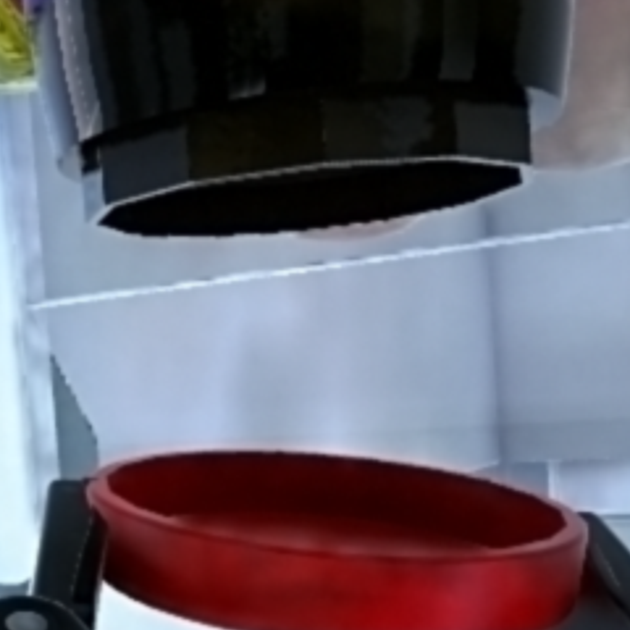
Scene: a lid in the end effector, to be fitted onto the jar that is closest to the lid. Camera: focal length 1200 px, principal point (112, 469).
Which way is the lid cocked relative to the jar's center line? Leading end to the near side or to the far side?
near side
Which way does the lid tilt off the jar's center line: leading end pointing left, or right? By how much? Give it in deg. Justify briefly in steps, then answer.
Leading end at (329, 493)
10 mm back along its center line: (322, 566)
If it were straight, that would be at (334, 568)
The difference has a component of 11.8 px left
At about 7.65 px/mm, that's 11.8 / 7.65 = 1.5 mm
Its rear end leans asin(1.5 / 10) = 9° that way, so its leading end points right
=> right, 9°
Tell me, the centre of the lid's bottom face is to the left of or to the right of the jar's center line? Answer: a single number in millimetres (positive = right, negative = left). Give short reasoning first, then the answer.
Leading end at (329, 493), jar at (305, 204)
Gap along the axis ≈ 37.8 mm
Pushed straight on, it lands at (309, 203)
Its miss has a component of 3.2 px right
Scale that way ≈ 7.82 px/mm
Offset = 3.2 / 7.82 = 0.4 mm
=> 0.4
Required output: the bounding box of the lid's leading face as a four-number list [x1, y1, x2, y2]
[86, 448, 586, 558]
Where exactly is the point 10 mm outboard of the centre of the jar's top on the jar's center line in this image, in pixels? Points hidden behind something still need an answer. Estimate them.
(311, 281)
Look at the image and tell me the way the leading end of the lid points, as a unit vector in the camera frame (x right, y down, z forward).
[0.05, -0.98, -0.19]
